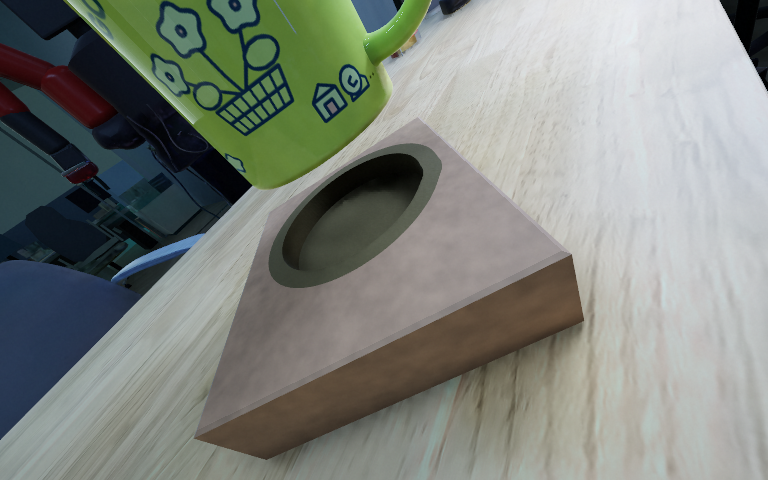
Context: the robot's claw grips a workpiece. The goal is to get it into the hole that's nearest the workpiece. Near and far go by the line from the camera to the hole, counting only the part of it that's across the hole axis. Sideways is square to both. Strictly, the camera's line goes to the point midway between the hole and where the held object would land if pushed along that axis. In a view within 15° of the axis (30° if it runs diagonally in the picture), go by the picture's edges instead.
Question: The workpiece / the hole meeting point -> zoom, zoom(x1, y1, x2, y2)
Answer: zoom(100, 0, 530, 430)
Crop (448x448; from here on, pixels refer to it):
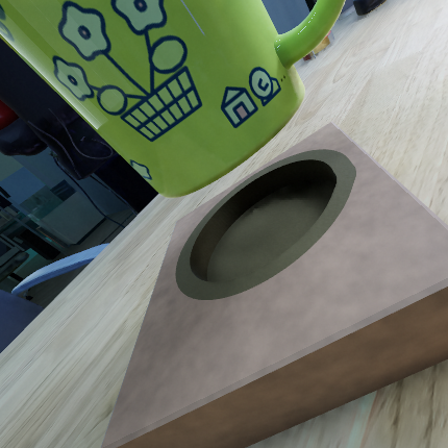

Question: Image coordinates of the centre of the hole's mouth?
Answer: [258, 213]

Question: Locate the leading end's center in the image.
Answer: [232, 142]

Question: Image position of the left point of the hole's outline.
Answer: [189, 264]

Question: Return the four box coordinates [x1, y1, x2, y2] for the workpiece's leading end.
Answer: [165, 89, 306, 200]

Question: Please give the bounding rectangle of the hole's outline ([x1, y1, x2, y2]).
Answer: [190, 159, 336, 281]

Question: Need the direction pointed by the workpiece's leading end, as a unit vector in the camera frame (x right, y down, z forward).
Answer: [0.50, 0.65, 0.57]

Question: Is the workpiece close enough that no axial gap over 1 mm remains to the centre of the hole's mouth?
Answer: no

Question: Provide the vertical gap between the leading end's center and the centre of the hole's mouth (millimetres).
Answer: 33.9 mm

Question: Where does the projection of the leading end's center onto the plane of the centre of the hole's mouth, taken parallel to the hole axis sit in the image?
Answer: [270, 195]

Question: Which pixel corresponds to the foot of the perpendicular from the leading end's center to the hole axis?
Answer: [216, 159]

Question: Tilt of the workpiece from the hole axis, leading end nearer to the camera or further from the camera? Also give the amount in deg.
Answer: 0°

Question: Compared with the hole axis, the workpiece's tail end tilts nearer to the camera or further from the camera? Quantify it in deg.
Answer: 0°

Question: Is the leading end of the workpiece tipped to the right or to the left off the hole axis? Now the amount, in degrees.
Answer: right, 1°

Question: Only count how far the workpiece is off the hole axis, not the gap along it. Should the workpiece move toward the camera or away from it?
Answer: toward

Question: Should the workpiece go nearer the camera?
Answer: Yes

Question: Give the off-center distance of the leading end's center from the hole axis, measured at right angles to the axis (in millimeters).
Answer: 14.1 mm
